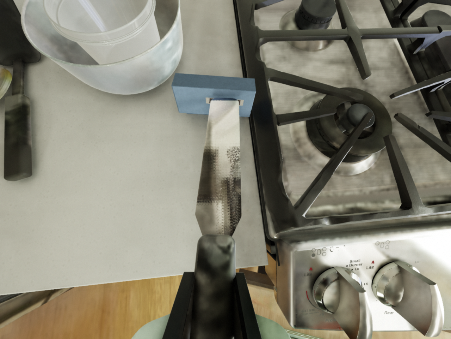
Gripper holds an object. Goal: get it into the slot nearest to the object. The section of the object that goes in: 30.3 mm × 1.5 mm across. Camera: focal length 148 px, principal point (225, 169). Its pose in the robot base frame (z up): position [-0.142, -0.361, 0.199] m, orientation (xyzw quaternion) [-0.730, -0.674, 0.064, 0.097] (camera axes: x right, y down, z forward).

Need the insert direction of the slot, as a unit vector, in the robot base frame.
[-0.96, 0.12, -0.25]

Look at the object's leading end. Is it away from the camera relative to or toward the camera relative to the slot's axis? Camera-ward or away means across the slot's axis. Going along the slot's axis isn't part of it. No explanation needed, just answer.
toward

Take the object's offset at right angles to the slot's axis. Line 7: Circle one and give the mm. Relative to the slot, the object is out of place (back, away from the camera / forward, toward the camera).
Forward, toward the camera, 7.5 mm

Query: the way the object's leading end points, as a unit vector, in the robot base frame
[-0.96, 0.12, -0.23]

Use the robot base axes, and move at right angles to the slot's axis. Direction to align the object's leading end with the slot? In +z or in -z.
-z

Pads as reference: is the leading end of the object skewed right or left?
right

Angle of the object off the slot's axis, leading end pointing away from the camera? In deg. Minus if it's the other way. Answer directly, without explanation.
-1

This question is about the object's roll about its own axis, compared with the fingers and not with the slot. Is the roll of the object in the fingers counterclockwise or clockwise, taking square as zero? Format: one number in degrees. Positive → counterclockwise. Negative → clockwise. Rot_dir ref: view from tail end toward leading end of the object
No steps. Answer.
3

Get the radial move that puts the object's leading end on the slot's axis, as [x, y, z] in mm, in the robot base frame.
[1.8, -0.4, -7.2]

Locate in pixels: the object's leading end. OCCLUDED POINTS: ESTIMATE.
(224, 98)

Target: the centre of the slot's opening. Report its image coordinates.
(224, 101)

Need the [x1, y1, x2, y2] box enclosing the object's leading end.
[213, 97, 236, 99]

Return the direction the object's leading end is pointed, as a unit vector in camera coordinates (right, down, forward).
[0.04, -0.89, 0.45]

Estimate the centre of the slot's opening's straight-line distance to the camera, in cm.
18.5 cm

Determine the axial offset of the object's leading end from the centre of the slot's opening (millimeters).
4.1

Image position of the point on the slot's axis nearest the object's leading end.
(224, 104)

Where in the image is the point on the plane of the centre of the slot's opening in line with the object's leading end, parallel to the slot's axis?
(225, 95)
